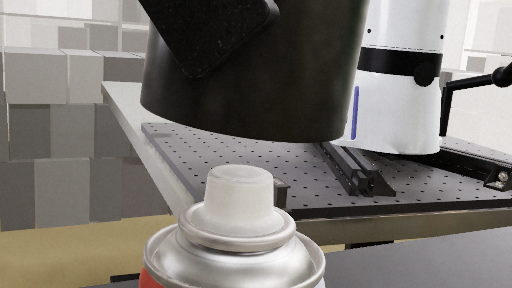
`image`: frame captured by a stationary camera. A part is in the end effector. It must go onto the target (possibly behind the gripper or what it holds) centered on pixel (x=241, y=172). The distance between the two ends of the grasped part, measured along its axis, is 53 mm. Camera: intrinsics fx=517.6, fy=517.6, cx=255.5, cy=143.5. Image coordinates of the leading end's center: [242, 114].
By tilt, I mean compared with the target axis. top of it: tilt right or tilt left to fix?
left
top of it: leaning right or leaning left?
right
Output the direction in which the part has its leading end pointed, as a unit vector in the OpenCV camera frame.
[-0.16, 0.96, 0.24]
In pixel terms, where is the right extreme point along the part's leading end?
[342, 130]
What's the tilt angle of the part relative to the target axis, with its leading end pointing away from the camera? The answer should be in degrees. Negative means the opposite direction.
1
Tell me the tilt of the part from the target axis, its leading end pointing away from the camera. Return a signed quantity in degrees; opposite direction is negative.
1
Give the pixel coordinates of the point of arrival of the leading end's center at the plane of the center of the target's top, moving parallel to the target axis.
[238, 175]
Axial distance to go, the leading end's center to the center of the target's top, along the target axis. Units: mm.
16 mm
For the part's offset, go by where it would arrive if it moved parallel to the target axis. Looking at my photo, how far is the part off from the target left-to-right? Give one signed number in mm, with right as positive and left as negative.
-1 mm
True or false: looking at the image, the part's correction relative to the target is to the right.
True
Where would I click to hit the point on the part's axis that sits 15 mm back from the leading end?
[252, 56]
